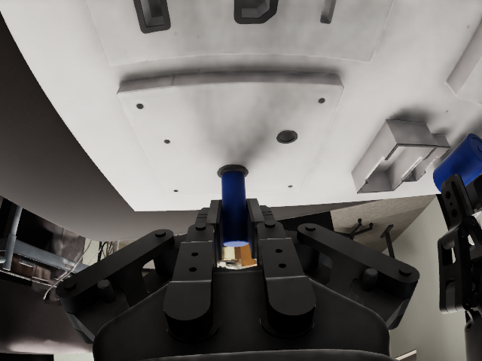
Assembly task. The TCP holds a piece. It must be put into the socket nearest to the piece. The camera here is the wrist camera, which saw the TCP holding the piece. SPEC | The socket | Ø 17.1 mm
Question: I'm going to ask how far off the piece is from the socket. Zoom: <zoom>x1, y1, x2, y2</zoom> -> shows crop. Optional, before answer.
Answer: <zoom>160, 160, 280, 280</zoom>
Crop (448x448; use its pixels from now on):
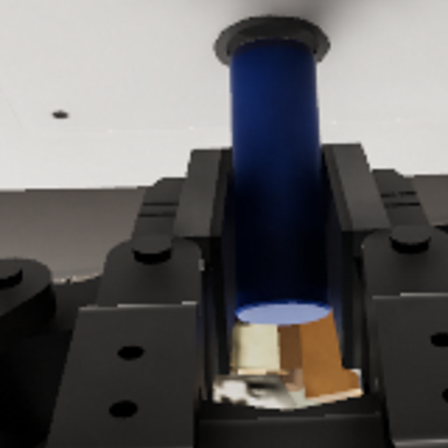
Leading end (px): (272, 57)
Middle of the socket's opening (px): (272, 48)
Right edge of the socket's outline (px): (318, 46)
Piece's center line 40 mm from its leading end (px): (281, 263)
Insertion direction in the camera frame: [-0.05, -0.87, 0.49]
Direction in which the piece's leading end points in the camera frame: [-0.05, -0.88, 0.47]
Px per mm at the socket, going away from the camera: 2.8
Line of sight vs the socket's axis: 59 deg

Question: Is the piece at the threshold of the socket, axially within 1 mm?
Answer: Yes
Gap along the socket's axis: 0.0004 m
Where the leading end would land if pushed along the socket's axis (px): (272, 55)
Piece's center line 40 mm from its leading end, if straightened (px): (281, 261)

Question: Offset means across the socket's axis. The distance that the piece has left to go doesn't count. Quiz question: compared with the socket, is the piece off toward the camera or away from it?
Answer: Away from it

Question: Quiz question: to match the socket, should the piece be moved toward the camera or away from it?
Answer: Toward it

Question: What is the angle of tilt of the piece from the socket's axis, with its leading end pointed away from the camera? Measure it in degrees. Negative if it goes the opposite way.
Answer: -2

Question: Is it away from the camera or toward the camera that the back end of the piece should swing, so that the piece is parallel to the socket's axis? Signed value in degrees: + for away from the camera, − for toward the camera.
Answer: -2
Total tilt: 2 deg
